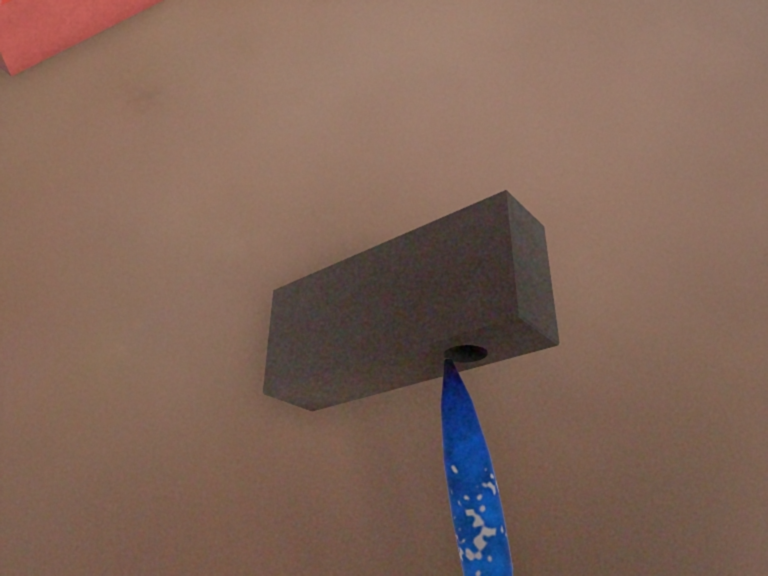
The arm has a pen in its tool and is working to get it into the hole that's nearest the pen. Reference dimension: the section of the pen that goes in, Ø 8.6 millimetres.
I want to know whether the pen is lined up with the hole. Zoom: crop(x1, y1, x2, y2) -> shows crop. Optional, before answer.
crop(320, 270, 530, 480)
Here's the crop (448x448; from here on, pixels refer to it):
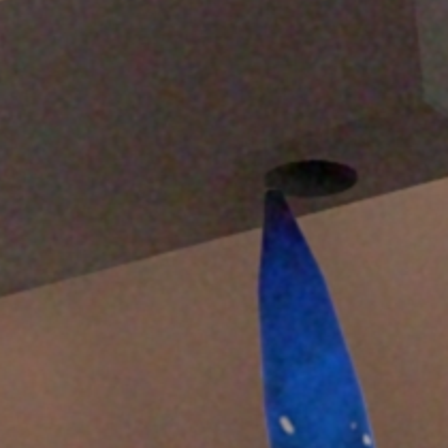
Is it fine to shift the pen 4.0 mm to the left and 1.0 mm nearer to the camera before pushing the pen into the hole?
No. That move goes the wrong way. Swing the pen's rear end 8° to the left and 16° nearer to the camera, pivoting on its leading end. Move the pen 4.0 mm to the right and 1.0 mm nearer to the camera. Then push it straight in.
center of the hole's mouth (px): x=310, y=179
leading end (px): x=272, y=188
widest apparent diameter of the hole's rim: 95 px
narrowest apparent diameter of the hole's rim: 37 px
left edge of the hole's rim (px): x=262, y=181
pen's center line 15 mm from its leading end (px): x=299, y=329
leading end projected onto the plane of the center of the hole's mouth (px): x=272, y=184
